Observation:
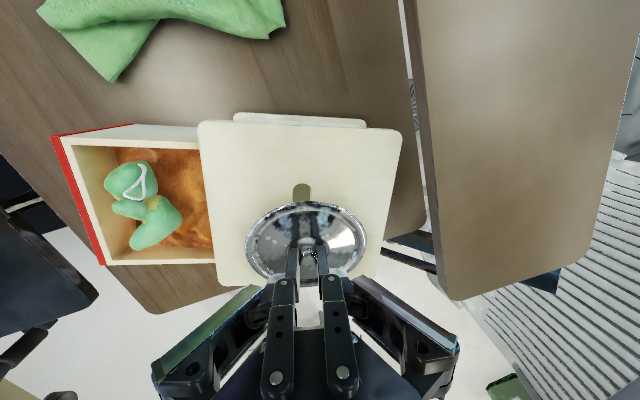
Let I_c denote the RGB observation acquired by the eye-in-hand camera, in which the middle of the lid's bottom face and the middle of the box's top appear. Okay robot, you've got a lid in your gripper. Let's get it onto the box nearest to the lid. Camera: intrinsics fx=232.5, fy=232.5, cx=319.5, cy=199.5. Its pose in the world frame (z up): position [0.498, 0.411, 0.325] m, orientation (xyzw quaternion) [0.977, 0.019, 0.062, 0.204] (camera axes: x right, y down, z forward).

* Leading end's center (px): (307, 248)

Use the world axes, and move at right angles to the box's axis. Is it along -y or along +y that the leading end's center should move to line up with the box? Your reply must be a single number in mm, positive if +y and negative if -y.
+22
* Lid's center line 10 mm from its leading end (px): (307, 258)
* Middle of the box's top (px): (302, 216)
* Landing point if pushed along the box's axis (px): (306, 239)

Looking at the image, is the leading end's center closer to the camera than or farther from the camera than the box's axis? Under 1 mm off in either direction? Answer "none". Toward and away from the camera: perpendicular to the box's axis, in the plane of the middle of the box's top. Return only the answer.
Farther

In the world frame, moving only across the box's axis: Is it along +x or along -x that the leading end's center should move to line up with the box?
-x

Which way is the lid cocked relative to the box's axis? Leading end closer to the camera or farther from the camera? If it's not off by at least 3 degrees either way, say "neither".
Closer

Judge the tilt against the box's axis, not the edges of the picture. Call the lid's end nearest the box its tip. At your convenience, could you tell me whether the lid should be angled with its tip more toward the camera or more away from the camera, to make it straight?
Away

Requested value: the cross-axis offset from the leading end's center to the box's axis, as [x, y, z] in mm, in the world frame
[-4.0, 22.2, 0.0]

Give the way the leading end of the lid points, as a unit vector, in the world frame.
[0.00, 0.20, -0.98]
